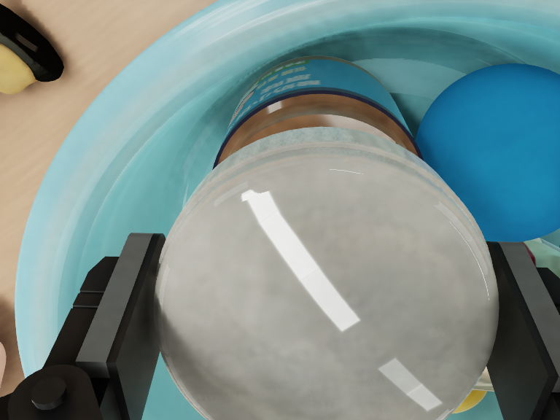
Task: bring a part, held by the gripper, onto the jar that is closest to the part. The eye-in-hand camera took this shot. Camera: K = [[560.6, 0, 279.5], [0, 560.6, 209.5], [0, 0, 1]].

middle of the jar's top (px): (318, 216)
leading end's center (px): (320, 276)
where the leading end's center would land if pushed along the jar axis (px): (317, 205)
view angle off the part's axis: 26°
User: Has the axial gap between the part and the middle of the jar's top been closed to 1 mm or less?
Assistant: no
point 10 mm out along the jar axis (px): (319, 233)
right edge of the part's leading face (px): (473, 269)
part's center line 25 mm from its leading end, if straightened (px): (323, 347)
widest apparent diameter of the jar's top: 212 px
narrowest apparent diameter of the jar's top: 188 px
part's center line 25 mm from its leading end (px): (324, 333)
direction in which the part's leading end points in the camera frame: [0.03, -0.33, 0.94]
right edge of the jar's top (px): (426, 212)
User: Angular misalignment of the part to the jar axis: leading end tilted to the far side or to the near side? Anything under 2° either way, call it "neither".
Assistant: far side
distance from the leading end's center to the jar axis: 4 mm
